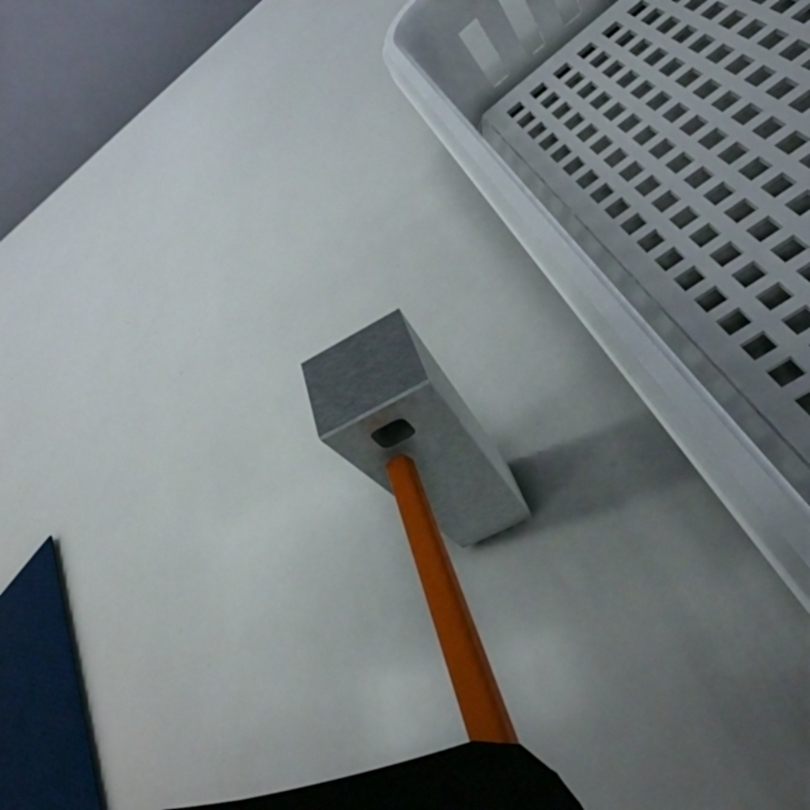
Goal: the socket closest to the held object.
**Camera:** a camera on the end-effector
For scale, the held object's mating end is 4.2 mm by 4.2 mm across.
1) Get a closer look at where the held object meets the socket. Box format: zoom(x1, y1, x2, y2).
zoom(280, 320, 540, 580)
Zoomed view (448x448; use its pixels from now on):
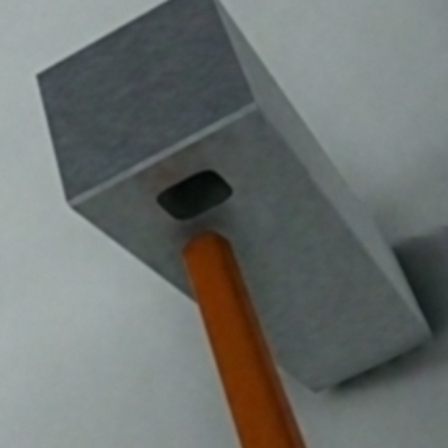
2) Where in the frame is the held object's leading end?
[204, 243]
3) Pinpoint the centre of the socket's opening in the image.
[195, 195]
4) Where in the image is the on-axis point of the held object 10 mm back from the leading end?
[236, 337]
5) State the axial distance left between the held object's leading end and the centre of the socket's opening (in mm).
1.2
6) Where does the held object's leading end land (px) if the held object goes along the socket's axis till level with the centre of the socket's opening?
[200, 232]
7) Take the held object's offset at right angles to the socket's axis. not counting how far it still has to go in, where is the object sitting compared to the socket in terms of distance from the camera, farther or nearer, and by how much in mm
farther, 6.2 mm
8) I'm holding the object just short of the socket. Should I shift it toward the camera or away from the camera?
I should shift it toward the camera.
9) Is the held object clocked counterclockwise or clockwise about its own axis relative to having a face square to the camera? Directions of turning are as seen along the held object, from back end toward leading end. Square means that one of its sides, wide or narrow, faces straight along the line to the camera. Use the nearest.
Counterclockwise
